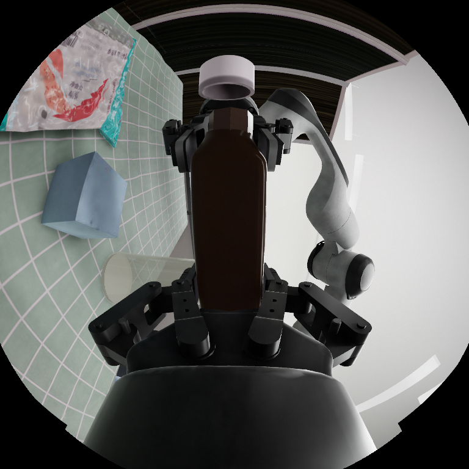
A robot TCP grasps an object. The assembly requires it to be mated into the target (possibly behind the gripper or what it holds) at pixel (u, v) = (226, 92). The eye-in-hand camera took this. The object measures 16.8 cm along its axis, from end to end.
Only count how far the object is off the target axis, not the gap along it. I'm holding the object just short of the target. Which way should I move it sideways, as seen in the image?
Left.
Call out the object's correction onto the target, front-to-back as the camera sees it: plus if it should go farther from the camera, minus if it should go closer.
-7.2 mm
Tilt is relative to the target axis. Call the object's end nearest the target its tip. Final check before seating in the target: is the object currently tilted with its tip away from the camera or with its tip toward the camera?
It is tilted with its tip 8° away from the camera.
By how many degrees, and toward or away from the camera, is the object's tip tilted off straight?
8 degrees, away from the camera.
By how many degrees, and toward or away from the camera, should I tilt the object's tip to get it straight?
8 degrees, toward the camera.
